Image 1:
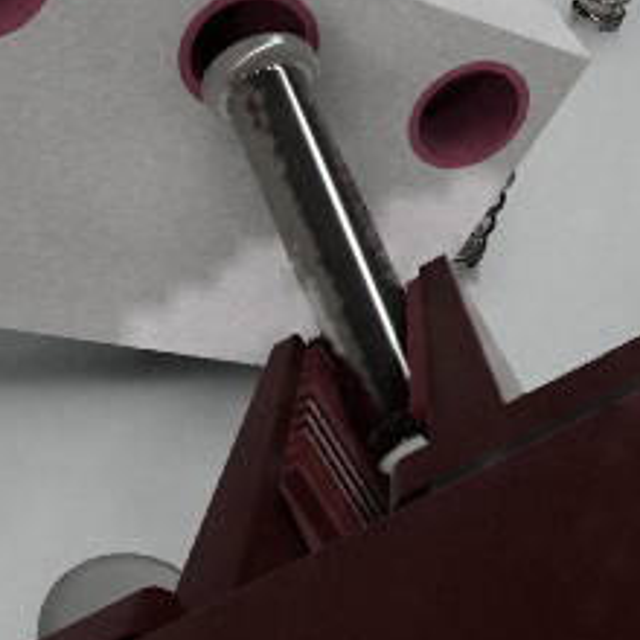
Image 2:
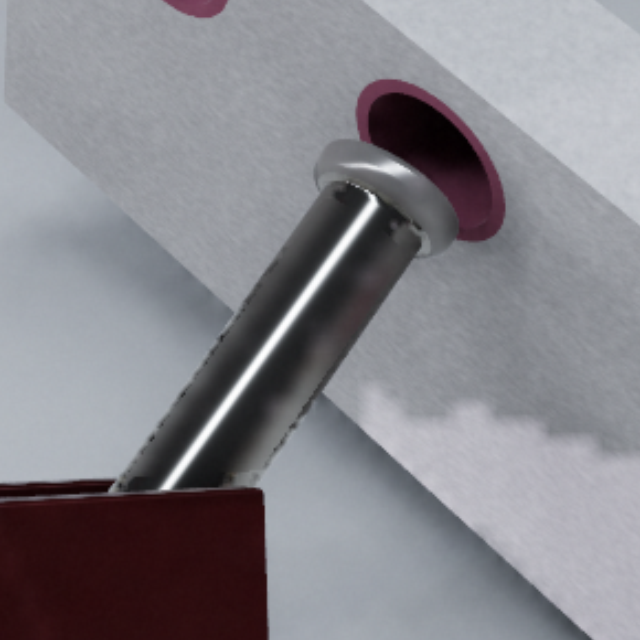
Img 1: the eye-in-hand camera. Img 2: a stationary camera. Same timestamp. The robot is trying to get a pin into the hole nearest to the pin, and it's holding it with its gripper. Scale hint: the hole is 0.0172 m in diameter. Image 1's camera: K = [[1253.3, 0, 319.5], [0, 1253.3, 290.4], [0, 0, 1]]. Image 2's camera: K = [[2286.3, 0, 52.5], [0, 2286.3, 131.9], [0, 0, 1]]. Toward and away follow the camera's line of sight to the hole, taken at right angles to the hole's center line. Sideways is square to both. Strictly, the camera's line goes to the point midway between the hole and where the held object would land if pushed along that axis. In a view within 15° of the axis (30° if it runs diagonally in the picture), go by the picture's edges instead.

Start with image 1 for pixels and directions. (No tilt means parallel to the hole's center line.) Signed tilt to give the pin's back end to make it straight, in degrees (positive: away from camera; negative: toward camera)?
-16°
